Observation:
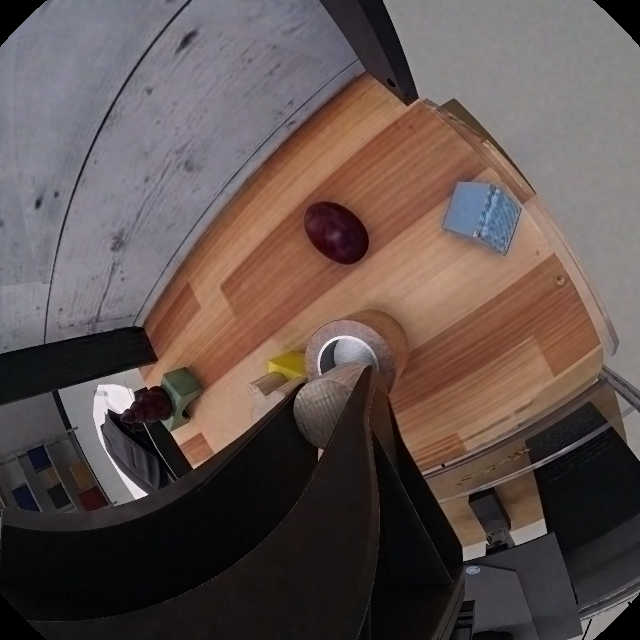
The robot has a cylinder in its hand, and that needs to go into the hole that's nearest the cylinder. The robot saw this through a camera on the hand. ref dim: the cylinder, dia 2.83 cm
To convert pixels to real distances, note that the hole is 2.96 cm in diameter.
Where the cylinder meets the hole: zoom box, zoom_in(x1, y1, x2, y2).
zoom_in(300, 300, 470, 470)
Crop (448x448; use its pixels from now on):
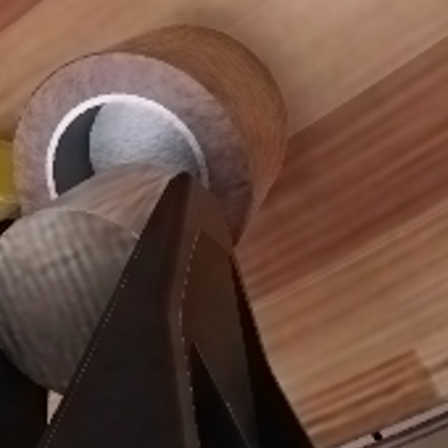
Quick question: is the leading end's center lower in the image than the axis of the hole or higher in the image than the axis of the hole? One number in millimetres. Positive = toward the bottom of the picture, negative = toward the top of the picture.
5.7
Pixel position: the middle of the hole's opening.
(124, 179)
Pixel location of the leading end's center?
(143, 243)
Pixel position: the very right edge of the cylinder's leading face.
(225, 255)
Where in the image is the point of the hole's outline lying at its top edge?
(126, 101)
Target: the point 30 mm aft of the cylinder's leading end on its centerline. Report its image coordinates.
(74, 309)
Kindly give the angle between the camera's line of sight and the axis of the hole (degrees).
28°
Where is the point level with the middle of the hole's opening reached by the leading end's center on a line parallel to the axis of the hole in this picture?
(169, 215)
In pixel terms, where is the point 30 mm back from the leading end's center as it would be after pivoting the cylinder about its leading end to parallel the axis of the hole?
(67, 324)
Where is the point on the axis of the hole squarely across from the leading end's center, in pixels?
(94, 203)
